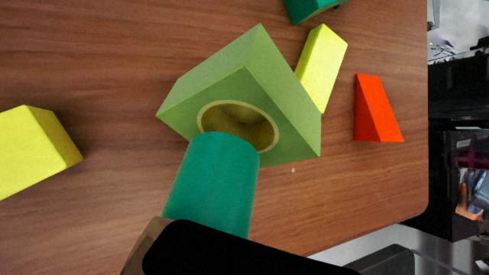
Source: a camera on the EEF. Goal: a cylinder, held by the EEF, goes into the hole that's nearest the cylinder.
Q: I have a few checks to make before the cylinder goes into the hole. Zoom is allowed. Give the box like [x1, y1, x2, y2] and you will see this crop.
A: [150, 70, 350, 270]
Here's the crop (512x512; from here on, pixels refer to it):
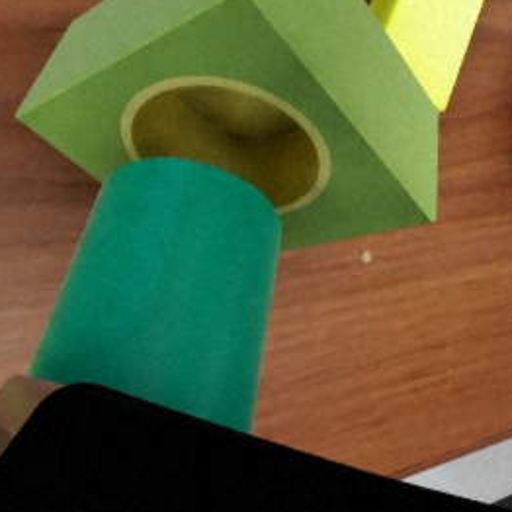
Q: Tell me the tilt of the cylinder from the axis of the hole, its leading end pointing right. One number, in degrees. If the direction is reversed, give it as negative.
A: -2
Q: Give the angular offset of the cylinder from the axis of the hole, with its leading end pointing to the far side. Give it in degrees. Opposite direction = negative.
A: 1
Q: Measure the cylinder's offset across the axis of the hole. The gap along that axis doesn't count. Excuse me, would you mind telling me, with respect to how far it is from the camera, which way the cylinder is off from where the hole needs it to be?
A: Too far from the camera
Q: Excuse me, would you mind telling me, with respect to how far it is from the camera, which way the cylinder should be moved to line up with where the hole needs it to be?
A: Nearer the camera
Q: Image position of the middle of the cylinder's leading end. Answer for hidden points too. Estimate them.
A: [191, 214]
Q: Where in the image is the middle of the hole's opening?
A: [223, 156]
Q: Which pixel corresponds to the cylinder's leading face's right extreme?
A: [279, 239]
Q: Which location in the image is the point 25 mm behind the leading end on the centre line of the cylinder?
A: [147, 365]
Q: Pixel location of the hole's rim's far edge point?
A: [207, 204]
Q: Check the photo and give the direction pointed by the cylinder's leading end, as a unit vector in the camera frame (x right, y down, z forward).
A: [0.18, -0.78, 0.60]
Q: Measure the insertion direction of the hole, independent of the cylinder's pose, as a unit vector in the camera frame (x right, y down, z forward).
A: [0.22, -0.78, 0.59]
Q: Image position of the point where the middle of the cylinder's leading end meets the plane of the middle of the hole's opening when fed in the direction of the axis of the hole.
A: [203, 175]
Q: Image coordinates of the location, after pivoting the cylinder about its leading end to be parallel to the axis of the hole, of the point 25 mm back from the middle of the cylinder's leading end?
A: [142, 364]
